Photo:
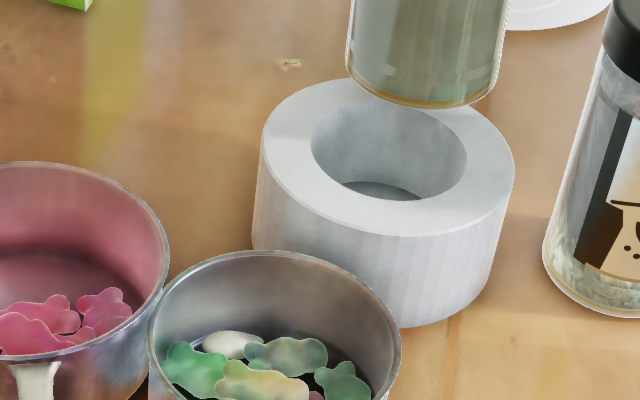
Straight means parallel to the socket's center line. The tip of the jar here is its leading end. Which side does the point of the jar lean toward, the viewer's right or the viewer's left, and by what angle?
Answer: The viewer's right, 2.6°

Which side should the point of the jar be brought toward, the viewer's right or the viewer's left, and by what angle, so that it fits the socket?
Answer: The viewer's left, 2.6°

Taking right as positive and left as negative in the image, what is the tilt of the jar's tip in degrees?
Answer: 2.6°

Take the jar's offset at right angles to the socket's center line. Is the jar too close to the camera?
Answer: No.

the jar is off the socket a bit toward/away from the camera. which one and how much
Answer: away, 21 mm

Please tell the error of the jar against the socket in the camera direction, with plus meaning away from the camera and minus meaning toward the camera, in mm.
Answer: +21 mm

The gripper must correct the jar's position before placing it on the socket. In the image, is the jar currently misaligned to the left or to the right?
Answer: To the right

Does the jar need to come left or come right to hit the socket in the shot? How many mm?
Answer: Left, 5 mm

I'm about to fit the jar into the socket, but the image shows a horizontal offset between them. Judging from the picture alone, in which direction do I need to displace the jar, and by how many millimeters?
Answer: Left, 5 mm.

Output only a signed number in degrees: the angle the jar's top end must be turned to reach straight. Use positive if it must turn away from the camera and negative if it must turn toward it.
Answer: -2.9

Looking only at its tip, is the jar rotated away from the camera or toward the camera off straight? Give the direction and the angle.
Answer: Toward the camera, 2.9°

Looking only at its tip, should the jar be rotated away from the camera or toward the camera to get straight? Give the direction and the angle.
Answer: Away from the camera, 2.9°
